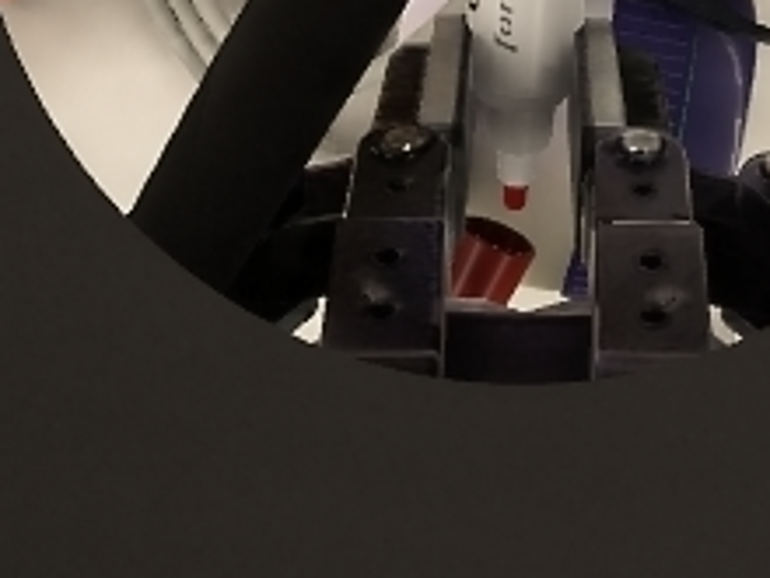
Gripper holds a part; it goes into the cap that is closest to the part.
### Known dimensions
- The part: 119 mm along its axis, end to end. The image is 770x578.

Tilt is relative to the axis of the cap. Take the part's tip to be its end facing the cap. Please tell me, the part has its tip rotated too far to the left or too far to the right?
Too far to the right.

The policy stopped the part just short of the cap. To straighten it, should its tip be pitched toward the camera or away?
Its tip should be pitched toward the camera.
